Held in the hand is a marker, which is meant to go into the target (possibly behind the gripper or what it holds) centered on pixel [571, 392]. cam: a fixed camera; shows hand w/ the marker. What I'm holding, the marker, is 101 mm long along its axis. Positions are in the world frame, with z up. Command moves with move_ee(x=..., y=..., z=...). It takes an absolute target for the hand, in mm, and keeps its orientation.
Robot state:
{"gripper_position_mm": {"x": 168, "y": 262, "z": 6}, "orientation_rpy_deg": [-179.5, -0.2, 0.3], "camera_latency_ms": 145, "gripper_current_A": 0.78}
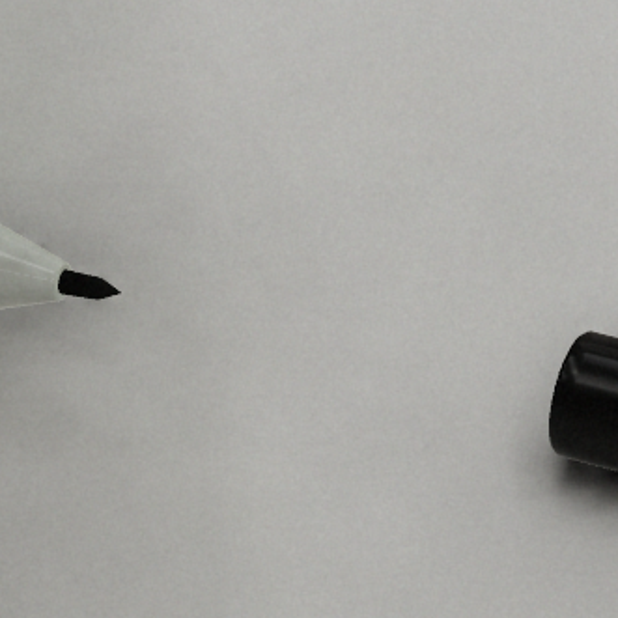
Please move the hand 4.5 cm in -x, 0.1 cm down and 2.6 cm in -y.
move_ee(x=123, y=236, z=5)
